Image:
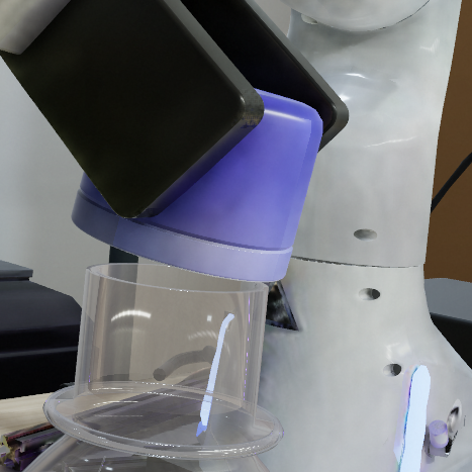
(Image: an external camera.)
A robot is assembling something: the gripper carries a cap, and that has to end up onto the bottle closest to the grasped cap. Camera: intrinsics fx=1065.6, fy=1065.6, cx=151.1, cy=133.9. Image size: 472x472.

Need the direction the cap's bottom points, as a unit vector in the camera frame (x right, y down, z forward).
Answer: [-0.26, 0.96, 0.09]

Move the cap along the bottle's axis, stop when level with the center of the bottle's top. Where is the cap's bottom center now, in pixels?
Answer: [174, 276]

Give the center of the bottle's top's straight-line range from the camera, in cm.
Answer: 14.8 cm

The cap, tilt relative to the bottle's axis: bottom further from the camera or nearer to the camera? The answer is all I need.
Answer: Further

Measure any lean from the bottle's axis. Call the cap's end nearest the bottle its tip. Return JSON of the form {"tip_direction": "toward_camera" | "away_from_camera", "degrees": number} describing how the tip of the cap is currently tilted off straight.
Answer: {"tip_direction": "away_from_camera", "degrees": 5}

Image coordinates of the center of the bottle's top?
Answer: [177, 277]

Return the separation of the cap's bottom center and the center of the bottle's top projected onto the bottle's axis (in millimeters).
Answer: 4.3 mm

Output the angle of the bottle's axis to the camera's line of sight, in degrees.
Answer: 82 degrees

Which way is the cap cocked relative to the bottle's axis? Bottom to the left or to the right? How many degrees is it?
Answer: Left, 9 degrees

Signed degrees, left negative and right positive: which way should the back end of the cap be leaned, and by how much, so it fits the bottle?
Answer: -9°

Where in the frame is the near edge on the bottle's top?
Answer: [175, 290]

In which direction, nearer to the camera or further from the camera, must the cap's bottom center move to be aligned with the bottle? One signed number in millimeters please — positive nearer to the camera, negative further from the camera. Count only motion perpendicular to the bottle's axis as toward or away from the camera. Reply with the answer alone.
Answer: 0.8

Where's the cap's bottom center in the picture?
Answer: [177, 245]
